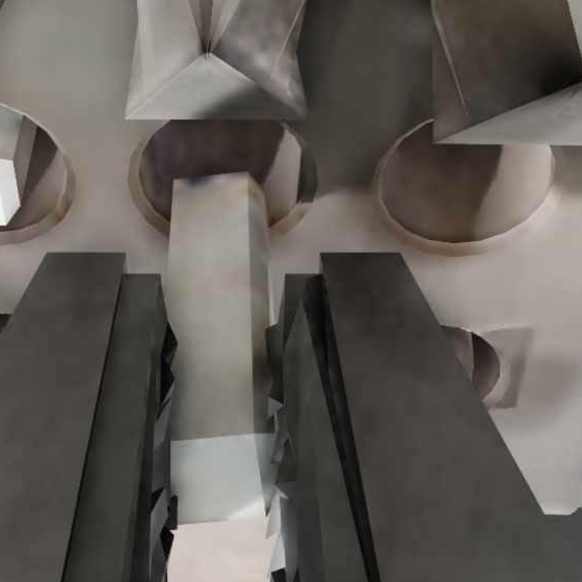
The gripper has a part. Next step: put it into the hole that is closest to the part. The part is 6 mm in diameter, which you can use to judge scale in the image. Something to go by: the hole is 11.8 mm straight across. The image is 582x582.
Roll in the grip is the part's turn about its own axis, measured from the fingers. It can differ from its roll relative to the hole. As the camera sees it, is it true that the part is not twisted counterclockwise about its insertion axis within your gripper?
No

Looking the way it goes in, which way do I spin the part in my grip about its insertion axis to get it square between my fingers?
Clockwise

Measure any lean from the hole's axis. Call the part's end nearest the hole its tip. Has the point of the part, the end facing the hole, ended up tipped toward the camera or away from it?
Away from it
